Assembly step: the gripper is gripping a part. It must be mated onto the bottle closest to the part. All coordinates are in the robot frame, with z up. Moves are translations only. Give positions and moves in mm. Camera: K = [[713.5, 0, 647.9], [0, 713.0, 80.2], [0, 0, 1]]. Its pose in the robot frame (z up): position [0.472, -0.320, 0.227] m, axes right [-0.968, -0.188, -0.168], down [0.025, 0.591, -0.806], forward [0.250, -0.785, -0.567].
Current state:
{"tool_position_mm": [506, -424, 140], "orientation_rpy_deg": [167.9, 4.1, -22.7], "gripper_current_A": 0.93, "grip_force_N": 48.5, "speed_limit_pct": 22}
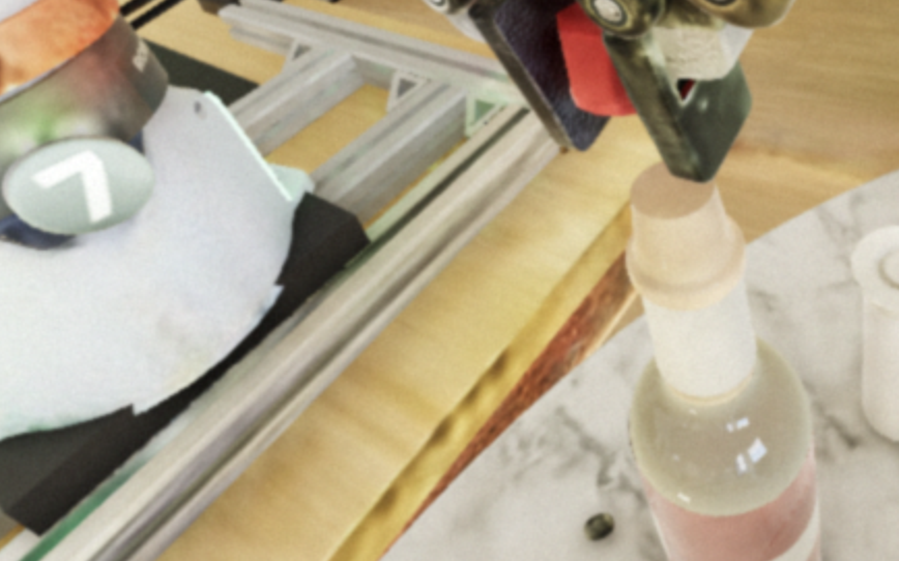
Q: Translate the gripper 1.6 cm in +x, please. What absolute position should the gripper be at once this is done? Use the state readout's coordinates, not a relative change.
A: [522, -424, 140]

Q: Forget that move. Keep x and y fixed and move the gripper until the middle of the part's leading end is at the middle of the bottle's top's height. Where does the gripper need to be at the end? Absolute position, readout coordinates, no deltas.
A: [506, -424, 114]
